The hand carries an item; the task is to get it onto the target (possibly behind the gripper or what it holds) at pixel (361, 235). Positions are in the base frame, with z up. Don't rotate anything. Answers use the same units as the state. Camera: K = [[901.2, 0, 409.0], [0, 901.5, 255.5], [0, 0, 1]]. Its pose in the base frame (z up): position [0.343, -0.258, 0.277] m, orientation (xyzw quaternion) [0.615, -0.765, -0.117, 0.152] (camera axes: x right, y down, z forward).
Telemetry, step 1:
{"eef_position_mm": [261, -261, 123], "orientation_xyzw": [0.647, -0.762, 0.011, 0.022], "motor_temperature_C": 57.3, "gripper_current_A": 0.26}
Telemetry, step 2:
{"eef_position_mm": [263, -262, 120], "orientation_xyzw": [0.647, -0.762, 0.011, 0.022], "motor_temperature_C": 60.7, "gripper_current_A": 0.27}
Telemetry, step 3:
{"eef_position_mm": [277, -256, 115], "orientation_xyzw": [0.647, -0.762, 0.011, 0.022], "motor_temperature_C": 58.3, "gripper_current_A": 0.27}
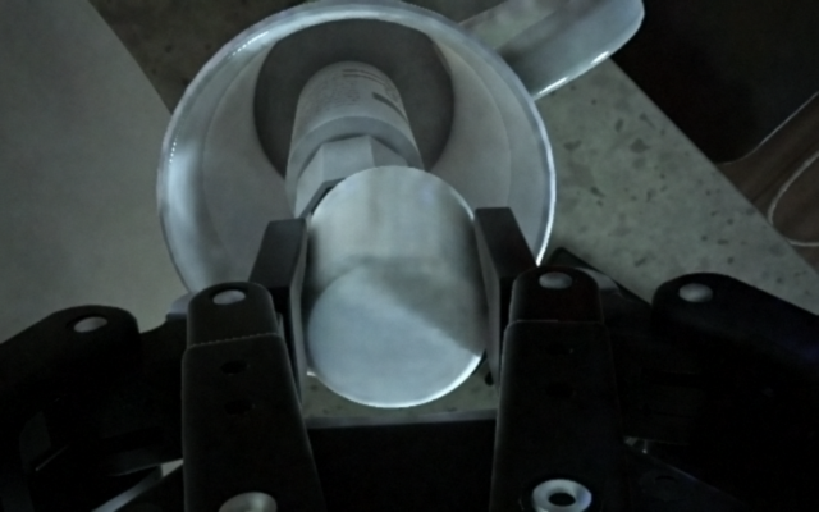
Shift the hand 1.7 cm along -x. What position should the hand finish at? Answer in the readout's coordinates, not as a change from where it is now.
[260, -256, 115]

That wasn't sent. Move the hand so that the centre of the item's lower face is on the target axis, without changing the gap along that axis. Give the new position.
[276, -250, 115]

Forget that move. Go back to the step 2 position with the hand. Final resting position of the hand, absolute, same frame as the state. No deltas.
[263, -262, 120]
